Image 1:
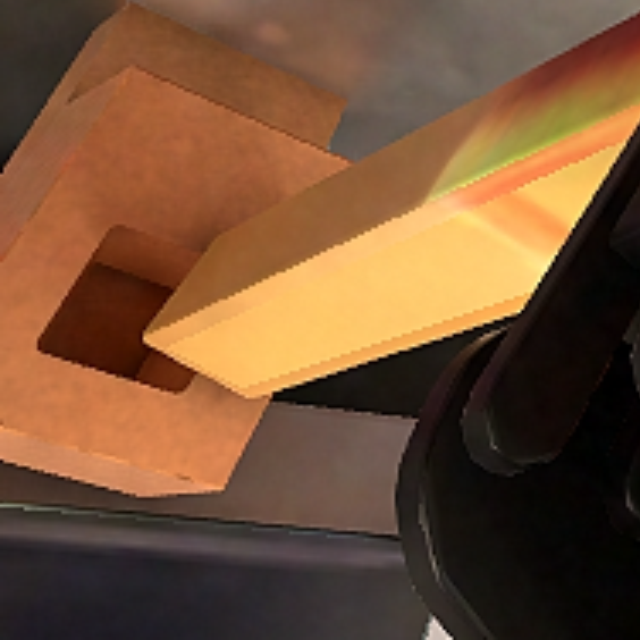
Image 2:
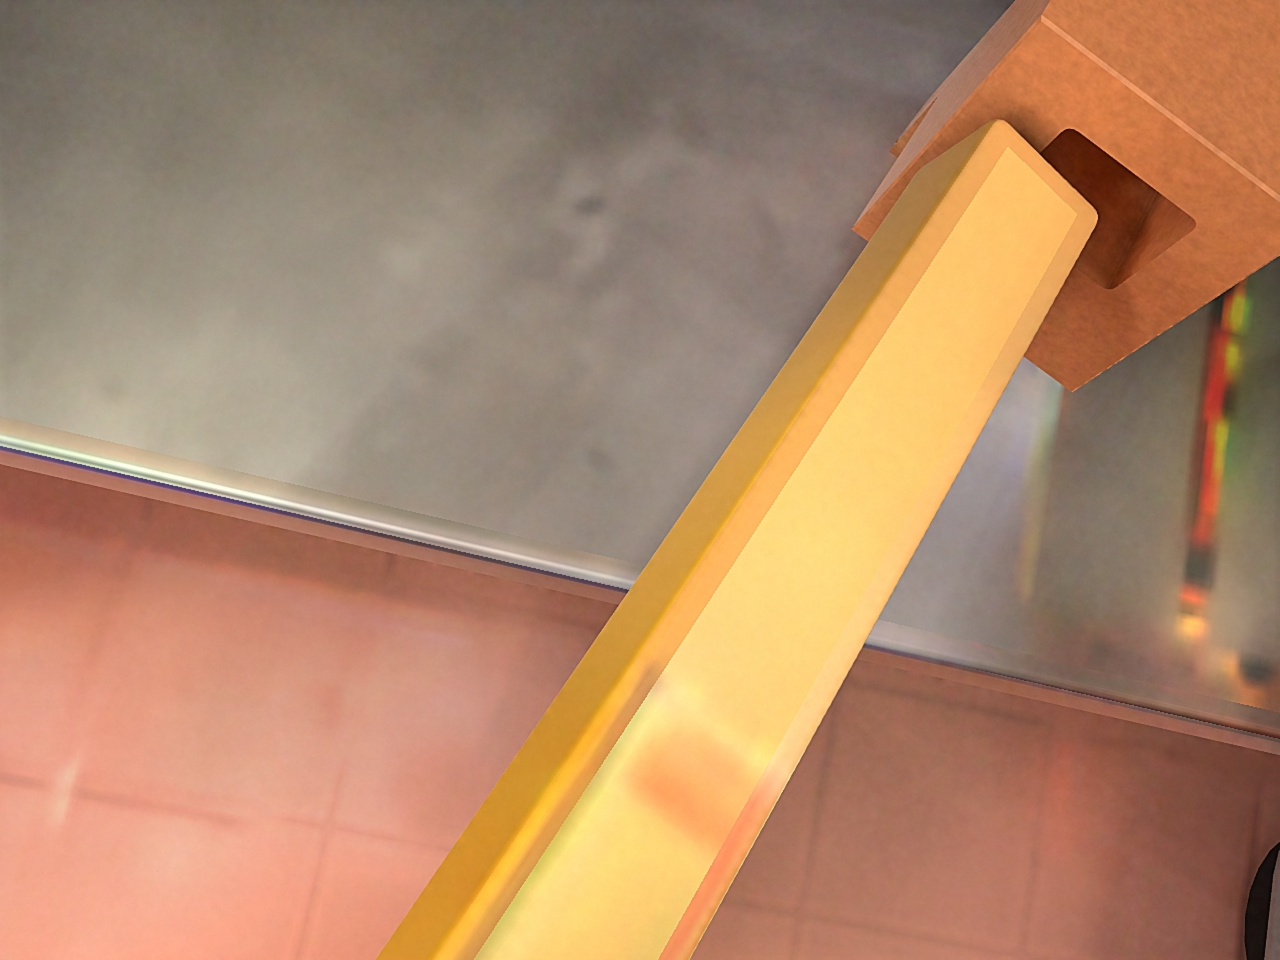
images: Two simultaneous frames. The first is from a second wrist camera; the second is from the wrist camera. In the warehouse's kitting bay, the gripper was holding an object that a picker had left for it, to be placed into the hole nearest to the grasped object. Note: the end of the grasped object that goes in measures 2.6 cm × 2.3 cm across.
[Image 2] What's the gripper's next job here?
Swing the object's tail end 5° closer to the camera, pivoting on its leading end. Twist it 9° counterclockwise, as seen from its tail end. Move the object 14 mm right and 1 mm farther from the camera. Then push it straight in.
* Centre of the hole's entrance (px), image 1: [148, 308]
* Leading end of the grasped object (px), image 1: [234, 317]
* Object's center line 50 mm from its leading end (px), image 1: [361, 263]
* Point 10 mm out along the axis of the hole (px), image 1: [167, 303]
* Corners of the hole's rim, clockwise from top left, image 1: [113, 221], [252, 272], [183, 396], [31, 349]
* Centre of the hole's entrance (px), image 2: [1090, 212]
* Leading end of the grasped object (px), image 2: [1009, 187]
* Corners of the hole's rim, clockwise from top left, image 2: [988, 202], [1069, 124], [1201, 224], [1108, 292]
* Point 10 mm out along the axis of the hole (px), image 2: [1069, 251]
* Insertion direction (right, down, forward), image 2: [0.50, -0.74, 0.45]
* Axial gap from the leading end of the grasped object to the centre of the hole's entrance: 4 mm
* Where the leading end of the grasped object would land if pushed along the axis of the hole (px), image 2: [1017, 173]
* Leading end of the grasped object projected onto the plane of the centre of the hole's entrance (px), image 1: [227, 319]
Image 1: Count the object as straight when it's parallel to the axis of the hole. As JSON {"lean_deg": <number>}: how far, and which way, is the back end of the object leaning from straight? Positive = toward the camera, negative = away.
{"lean_deg": -3}
